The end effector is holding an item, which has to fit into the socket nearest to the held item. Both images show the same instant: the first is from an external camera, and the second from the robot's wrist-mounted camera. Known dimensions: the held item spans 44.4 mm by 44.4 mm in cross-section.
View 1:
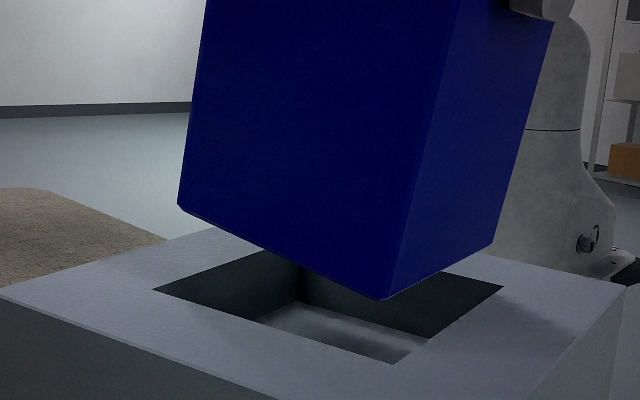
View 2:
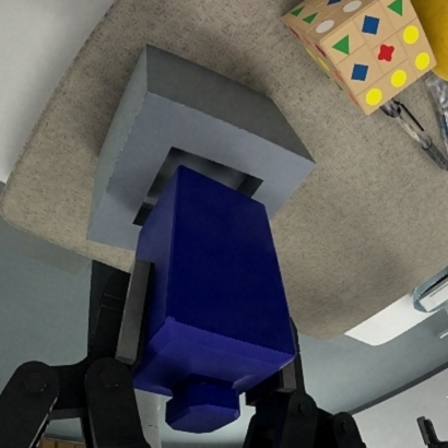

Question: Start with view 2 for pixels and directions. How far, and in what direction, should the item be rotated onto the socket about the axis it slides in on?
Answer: 2 degrees counterclockwise

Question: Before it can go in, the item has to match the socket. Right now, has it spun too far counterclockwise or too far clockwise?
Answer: clockwise

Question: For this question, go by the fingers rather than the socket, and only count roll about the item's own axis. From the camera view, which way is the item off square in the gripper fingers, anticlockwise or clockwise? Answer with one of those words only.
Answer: clockwise

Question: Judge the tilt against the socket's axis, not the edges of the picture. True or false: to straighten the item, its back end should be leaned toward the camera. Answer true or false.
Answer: false

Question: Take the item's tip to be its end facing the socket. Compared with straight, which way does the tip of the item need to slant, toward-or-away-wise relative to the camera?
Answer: Toward the camera

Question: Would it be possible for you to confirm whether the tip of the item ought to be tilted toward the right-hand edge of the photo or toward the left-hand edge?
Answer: It ought to be tilted toward the left-hand edge.
